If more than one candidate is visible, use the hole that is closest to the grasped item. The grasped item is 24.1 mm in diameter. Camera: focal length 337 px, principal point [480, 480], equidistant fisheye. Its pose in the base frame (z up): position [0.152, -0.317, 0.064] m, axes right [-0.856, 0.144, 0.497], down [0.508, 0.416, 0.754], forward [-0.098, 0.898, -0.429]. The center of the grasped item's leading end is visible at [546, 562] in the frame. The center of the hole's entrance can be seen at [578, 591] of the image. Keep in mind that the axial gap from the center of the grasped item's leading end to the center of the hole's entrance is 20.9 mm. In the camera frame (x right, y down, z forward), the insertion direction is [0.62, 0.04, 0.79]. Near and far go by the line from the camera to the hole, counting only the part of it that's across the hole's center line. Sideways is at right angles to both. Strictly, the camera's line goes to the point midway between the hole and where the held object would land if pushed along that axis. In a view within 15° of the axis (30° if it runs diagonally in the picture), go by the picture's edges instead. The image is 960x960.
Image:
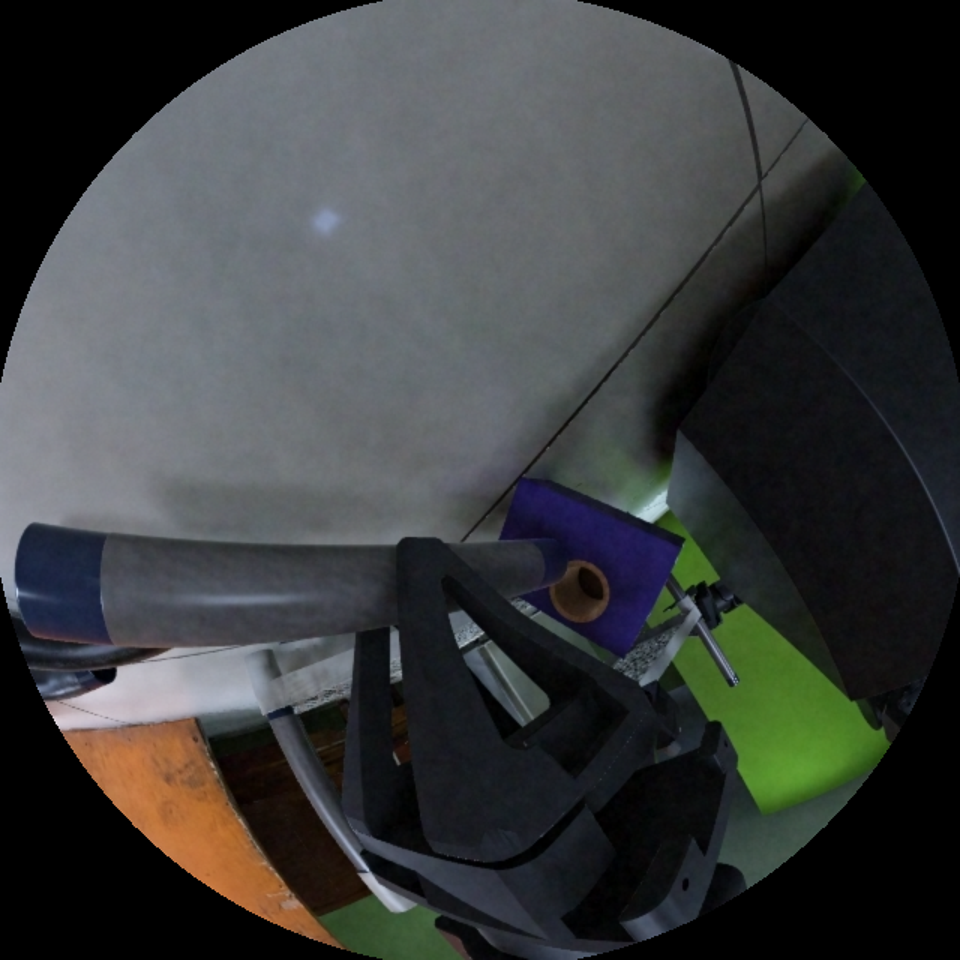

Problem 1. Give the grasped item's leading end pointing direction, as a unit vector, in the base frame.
[-0.58, 0.81, 0.09]
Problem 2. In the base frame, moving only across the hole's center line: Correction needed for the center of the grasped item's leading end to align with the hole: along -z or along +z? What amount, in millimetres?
21.2 mm +z
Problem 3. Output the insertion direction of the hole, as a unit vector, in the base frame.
[-0.58, 0.81, 0.00]
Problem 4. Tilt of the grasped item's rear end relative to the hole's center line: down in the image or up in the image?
up
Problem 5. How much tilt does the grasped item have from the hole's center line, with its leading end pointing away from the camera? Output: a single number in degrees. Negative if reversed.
-1
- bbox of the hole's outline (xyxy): [555, 566, 603, 616]
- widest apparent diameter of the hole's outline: 51 px
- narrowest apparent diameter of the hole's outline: 47 px
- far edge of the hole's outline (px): [557, 601]
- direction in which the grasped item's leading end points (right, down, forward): [0.66, 0.11, 0.74]
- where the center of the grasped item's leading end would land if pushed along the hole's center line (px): [563, 555]
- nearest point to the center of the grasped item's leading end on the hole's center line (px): [562, 602]
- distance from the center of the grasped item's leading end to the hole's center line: 21.8 mm
